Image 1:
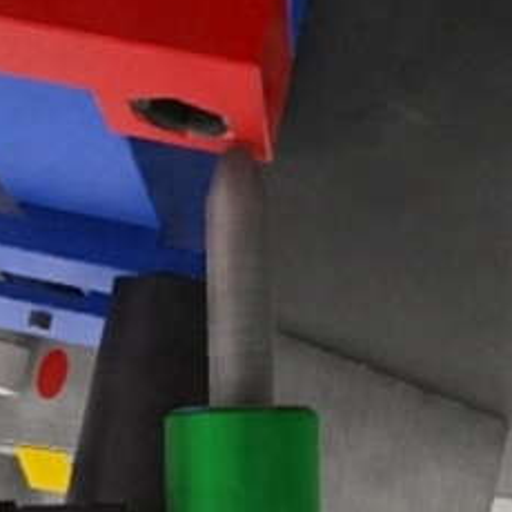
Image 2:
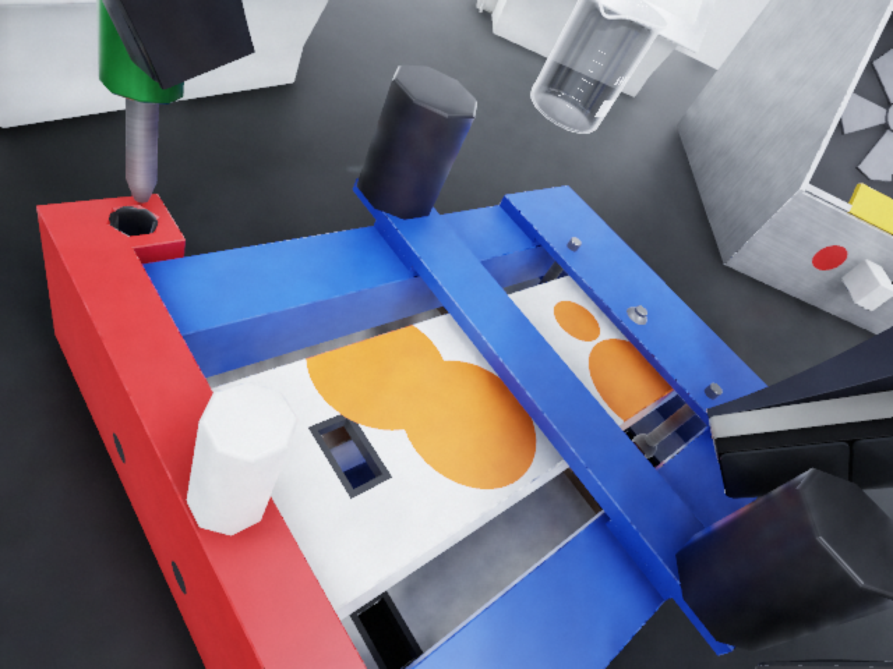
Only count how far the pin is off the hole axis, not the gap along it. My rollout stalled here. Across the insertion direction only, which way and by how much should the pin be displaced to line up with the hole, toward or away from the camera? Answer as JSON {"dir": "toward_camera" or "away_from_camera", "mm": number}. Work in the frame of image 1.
{"dir": "toward_camera", "mm": 2.5}
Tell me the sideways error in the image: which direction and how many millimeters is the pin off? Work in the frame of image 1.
Right, 5.6 mm
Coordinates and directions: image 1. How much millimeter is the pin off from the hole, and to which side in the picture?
5.6 mm to the right
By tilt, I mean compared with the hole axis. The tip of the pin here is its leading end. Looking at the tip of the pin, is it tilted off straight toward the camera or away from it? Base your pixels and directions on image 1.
Toward
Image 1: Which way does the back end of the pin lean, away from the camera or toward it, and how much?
Away from the camera, 2 degrees.
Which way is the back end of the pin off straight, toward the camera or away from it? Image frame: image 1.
Away from the camera, by 2°.
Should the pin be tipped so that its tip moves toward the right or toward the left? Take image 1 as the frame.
Its tip should move toward the right.
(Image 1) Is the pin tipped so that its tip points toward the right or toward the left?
Its tip points toward the left.
